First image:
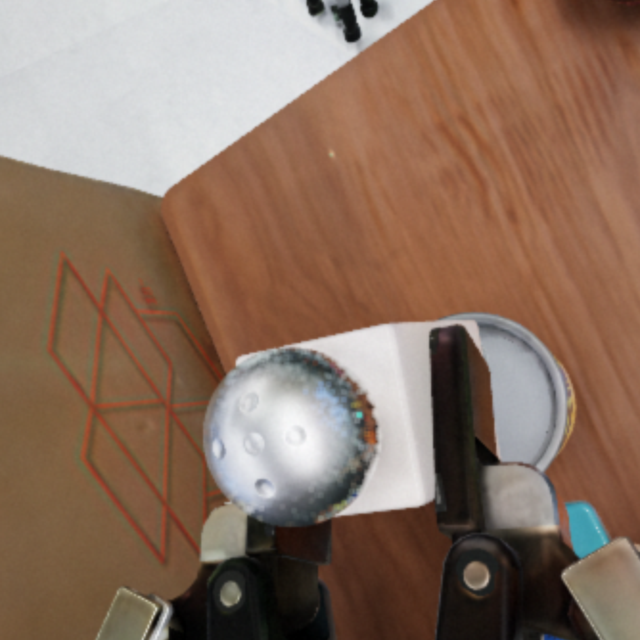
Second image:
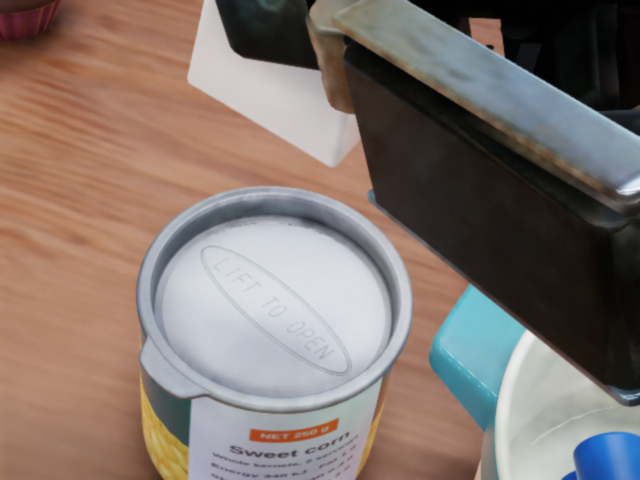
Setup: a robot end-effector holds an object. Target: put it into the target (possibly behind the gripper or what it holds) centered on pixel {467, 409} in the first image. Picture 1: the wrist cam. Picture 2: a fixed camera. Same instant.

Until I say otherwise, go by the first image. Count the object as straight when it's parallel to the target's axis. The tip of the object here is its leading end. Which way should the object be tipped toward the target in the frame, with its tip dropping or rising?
dropping

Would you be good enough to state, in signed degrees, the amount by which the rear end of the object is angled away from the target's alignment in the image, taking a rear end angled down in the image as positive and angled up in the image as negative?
+3°

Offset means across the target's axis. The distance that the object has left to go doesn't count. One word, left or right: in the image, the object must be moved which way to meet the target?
left

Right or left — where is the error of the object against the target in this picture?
Right

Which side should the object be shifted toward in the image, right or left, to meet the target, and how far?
Left, 4 mm

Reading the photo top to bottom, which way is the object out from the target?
Toward the top

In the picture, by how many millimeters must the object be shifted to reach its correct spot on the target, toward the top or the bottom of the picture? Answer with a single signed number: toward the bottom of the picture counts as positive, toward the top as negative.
+2 mm

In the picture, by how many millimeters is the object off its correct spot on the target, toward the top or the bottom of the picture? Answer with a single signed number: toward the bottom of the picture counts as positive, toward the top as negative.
-2 mm
